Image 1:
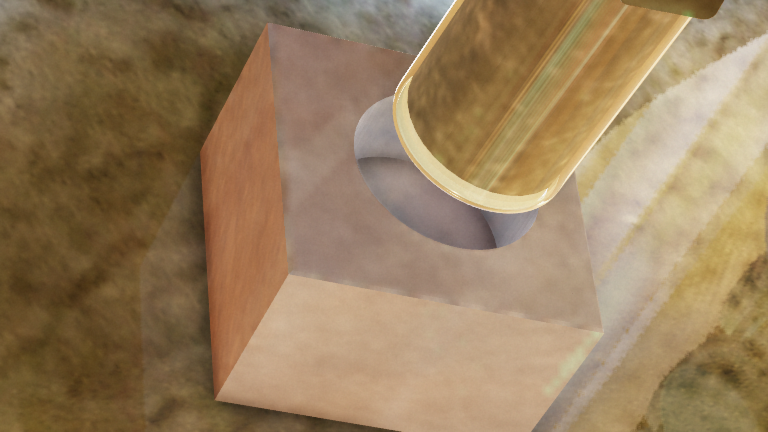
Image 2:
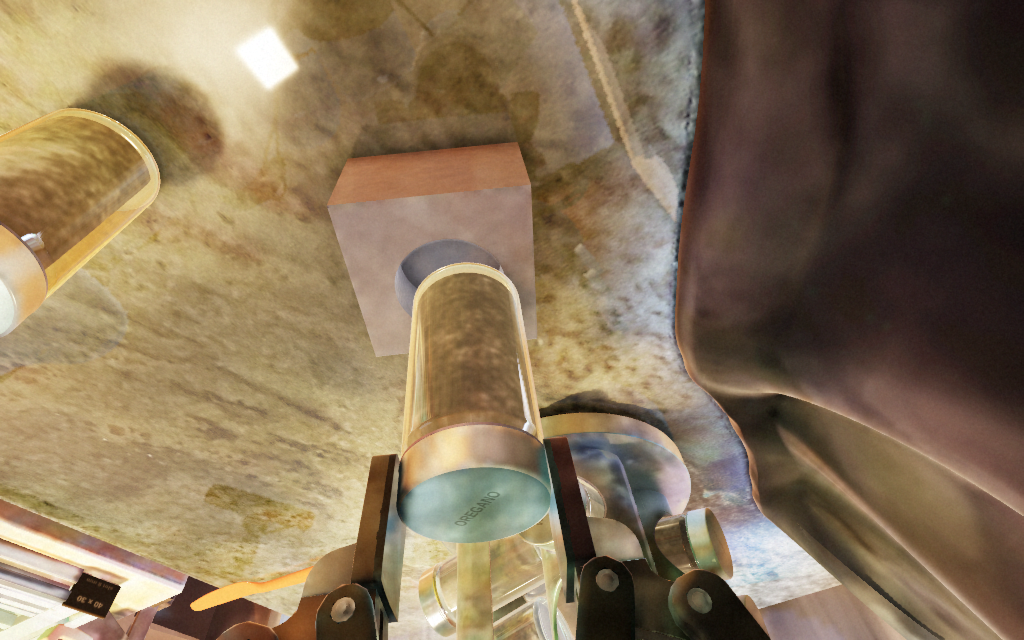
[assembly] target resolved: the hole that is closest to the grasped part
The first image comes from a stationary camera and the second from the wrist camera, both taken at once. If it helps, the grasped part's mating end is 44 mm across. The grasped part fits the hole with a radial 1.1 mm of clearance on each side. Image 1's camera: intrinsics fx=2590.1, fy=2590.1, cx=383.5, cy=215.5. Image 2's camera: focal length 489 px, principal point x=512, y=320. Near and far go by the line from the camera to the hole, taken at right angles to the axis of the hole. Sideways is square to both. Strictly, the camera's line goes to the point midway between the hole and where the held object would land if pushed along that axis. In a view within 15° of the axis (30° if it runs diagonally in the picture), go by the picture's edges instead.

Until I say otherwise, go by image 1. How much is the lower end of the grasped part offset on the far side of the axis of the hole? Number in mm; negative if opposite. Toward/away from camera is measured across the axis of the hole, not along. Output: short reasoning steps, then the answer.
Image 1: leading end at x=474, y=143, hole at x=447, y=169
Image 2: leading end at x=466, y=302, hole at x=451, y=287
Let g be the gap along the axis, d the offset away from image 1's camera, and s the offset to the right in image 1
s ≈ 1.9 mm
In image 1 it looks 8.3 mm out along the axis: 0.75 g + 0.67 d = 8.3
In image 2 it looks 6.6 mm across the axis (right is positive): 0.93 d - 0.36 s = 6.6
Solving: g = 4.1 mm, d = 7.8 mm
Final answer: 7.8

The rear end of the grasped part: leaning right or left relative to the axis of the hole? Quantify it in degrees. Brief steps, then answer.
Leading end at x=474, y=143
30 mm back along its center line: x=535, y=58
If it were straight, that would be at x=528, y=57
The difference has a component of 6.1 px right
At about 4.51 px/mm, that's 6.1 / 4.51 = 1.4 mm
Its rear end leans asin(1.4 / 30) = 3° that way, so its leading end points left
Final answer: 3° right

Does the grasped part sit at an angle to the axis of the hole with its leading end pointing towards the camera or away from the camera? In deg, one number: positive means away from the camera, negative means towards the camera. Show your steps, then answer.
Leading end at x=474, y=143
30 mm back along its center line: x=535, y=58
If it were straight, that would be at x=528, y=57
The difference has a component of 2.0 px away from the camera
At about 2.83 px/mm, that's 2.0 / 2.83 = 0.7 mm
Its rear end leans asin(0.7 / 30) = 1° that way, so its leading end points towards the camera
Final answer: -1

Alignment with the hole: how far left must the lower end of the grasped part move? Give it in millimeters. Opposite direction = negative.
1.9
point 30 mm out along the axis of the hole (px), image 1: x=501, y=83
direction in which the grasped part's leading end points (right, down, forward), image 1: [-0.43, 0.61, 0.67]
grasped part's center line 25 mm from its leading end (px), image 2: x=468, y=343
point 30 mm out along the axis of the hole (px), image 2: x=451, y=333
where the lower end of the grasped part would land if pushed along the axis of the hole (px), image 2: x=466, y=296
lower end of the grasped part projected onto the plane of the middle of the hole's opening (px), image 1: x=466, y=155
